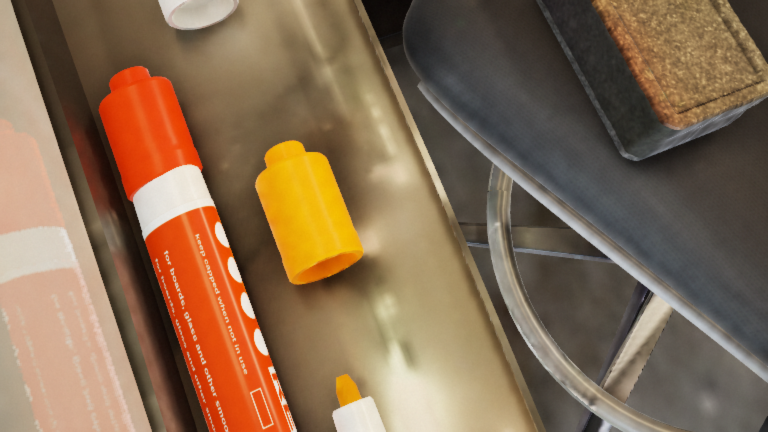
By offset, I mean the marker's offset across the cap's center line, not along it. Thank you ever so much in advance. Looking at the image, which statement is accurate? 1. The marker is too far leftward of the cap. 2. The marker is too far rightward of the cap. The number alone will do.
1
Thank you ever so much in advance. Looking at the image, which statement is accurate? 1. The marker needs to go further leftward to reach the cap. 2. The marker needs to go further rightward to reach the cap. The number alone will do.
2
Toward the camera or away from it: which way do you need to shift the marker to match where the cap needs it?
Toward
